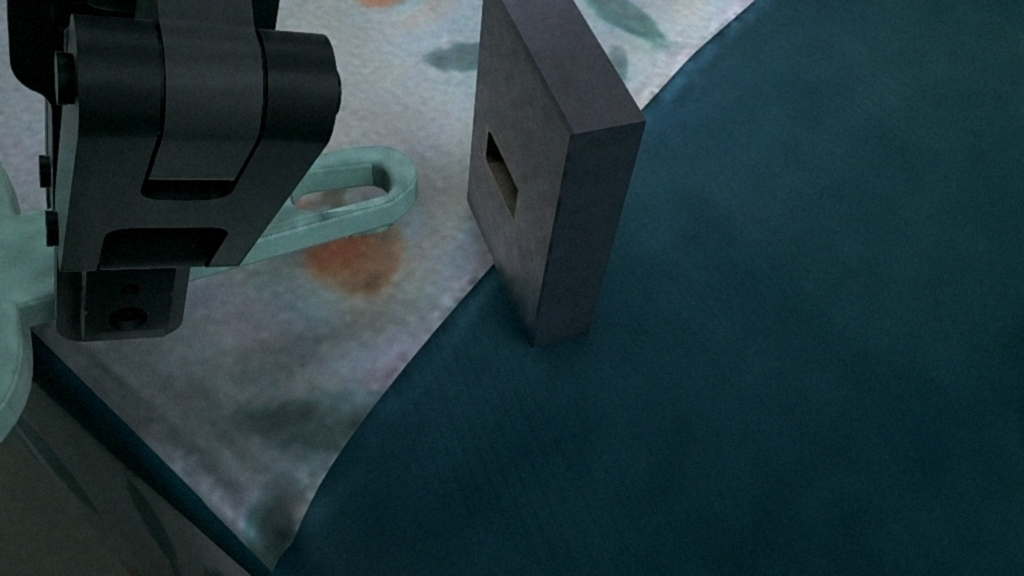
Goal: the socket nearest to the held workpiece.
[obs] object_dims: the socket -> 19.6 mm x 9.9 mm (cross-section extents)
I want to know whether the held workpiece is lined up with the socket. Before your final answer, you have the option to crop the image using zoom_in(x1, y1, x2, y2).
zoom_in(230, 0, 600, 370)
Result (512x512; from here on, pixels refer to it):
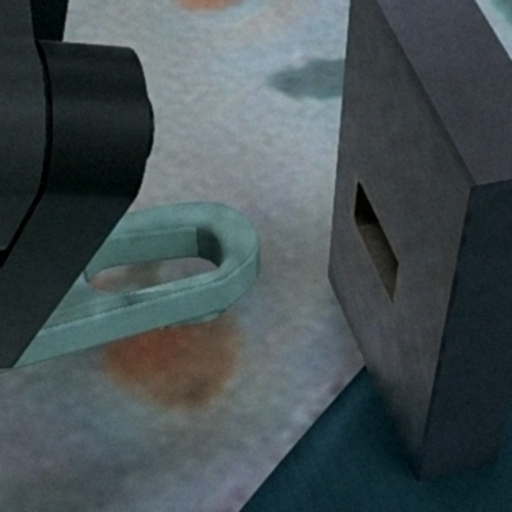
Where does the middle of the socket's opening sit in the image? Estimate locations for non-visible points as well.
(375, 239)
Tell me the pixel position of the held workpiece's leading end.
(258, 243)
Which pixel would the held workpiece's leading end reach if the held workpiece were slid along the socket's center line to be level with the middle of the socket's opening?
(378, 220)
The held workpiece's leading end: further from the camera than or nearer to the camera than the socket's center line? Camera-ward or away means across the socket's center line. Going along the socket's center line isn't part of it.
nearer
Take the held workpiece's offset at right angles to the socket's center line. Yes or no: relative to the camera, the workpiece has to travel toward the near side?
No
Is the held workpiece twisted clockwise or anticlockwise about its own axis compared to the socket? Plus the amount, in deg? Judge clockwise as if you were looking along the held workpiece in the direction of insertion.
anticlockwise, 1°
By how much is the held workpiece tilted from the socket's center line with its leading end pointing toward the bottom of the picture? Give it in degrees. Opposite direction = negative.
-1
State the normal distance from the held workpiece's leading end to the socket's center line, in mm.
5.0 mm
